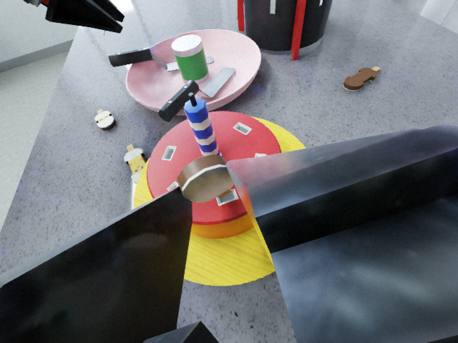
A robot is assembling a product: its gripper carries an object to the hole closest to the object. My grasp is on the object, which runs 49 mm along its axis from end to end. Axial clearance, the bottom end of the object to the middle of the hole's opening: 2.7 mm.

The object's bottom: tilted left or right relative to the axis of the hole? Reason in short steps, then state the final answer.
Bottom at (226, 194)
30 mm back along its center line: (209, 181)
If it were straight, that would be at (219, 169)
The difference has a component of 12.4 px left
At about 1.91 px/mm, that's 12.4 / 1.91 = 6.5 mm
Its rear end leans asin(6.5 / 30) = 13° that way, so its bottom points right
Answer: right
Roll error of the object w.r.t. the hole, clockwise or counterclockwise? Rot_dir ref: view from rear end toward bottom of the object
counterclockwise
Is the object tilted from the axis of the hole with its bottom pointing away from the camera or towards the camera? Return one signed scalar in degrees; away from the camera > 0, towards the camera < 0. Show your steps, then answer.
Bottom at (226, 194)
30 mm back along its center line: (209, 181)
If it were straight, that would be at (219, 169)
The difference has a component of 7.2 px towards the camera
At about 1.59 px/mm, that's 7.2 / 1.59 = 4.5 mm
Its rear end leans asin(4.5 / 30) = 9° that way, so its bottom points away from the camera
Answer: 9
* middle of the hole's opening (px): (226, 197)
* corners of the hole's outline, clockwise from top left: (217, 196), (233, 190), (236, 197), (219, 204)
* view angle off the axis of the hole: 26°
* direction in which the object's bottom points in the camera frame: [0.28, 0.33, 0.90]
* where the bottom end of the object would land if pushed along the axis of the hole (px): (227, 196)
